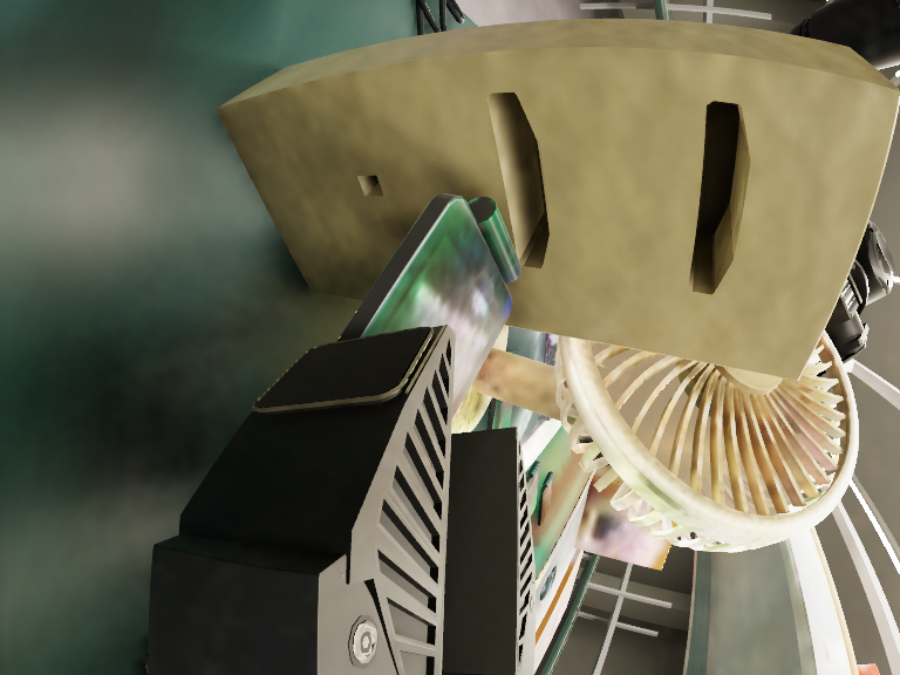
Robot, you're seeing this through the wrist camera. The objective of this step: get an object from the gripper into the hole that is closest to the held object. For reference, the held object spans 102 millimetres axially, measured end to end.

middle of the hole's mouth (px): (524, 189)
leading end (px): (501, 230)
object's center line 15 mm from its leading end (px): (475, 275)
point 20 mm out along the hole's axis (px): (496, 235)
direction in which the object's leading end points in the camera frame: [0.49, -0.84, 0.25]
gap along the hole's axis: 3.8 mm
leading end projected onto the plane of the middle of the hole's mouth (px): (506, 222)
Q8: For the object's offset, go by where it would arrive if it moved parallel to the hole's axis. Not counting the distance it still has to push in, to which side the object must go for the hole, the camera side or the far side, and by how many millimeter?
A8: To the camera side, 12.7 mm.
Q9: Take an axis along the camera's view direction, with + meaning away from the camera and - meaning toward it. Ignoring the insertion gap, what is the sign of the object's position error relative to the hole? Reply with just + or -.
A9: +
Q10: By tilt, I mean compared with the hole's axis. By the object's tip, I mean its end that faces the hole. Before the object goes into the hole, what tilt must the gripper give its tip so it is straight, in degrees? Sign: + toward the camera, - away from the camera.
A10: -18°
